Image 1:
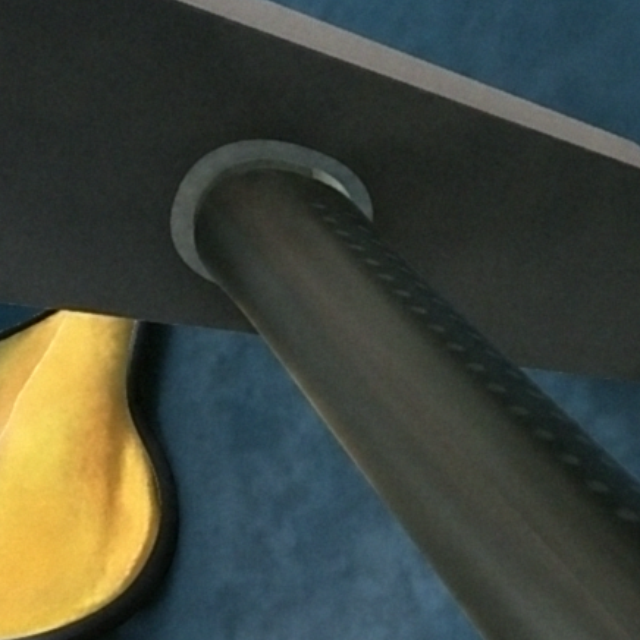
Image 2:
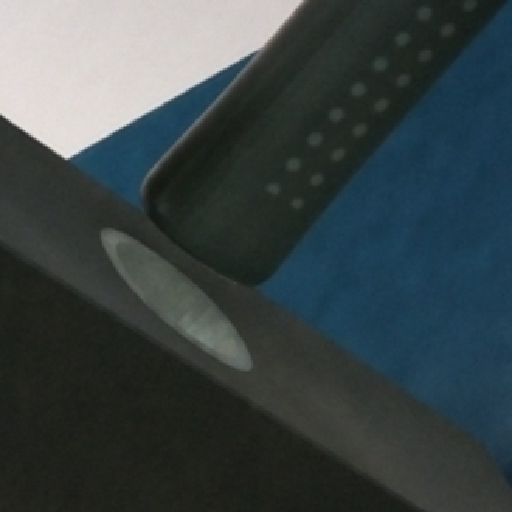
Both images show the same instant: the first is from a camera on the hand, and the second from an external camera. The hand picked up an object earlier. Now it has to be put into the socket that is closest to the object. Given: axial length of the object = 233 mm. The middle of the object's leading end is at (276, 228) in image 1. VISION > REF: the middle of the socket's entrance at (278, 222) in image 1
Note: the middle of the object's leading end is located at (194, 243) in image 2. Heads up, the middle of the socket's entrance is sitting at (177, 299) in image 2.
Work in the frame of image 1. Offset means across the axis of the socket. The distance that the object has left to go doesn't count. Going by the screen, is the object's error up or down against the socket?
The error is up on the screen.

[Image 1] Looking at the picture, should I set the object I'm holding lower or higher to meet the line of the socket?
lower

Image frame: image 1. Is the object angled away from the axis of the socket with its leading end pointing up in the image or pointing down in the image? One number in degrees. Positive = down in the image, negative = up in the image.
3

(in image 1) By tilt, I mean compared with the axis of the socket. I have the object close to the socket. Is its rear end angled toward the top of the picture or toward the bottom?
Top

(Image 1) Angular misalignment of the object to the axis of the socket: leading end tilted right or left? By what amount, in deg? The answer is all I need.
Right, 2 degrees

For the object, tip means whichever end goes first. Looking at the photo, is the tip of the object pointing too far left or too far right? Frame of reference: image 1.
It's pointing too far right.
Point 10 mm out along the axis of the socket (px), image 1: (303, 249)
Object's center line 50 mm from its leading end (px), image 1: (419, 389)
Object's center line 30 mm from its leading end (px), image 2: (331, 86)
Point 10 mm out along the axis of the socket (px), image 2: (225, 251)
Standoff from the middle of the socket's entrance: 8.0 mm
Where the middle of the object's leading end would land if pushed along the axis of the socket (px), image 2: (156, 281)
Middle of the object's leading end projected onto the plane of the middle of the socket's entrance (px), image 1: (256, 207)

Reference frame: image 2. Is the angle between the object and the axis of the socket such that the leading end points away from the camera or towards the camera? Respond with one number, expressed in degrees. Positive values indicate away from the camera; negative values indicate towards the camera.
1
